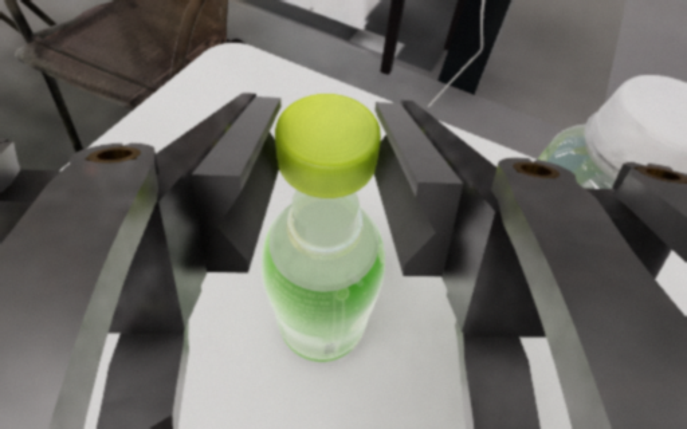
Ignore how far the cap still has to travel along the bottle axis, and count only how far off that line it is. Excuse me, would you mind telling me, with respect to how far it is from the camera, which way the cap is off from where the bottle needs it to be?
Too near the camera
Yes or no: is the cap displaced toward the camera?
Yes
